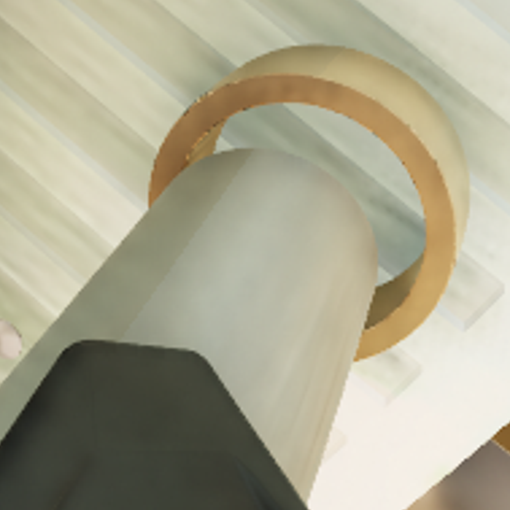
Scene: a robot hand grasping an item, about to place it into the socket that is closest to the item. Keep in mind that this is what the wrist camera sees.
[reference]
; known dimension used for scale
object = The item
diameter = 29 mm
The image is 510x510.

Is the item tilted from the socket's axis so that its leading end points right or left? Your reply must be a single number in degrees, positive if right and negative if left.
-4

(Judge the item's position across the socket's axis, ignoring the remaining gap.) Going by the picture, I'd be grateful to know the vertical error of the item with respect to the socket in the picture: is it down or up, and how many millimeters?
Down, 2.5 mm

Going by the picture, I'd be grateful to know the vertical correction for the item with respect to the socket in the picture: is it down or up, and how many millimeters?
Up, 2.5 mm
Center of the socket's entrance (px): (296, 228)
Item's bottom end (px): (261, 256)
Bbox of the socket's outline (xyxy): [175, 104, 424, 342]
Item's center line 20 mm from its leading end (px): (218, 336)
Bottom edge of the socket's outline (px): (293, 341)
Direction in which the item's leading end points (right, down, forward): [0.26, -0.24, 0.93]
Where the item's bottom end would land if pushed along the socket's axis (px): (271, 243)
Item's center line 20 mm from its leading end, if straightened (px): (206, 332)
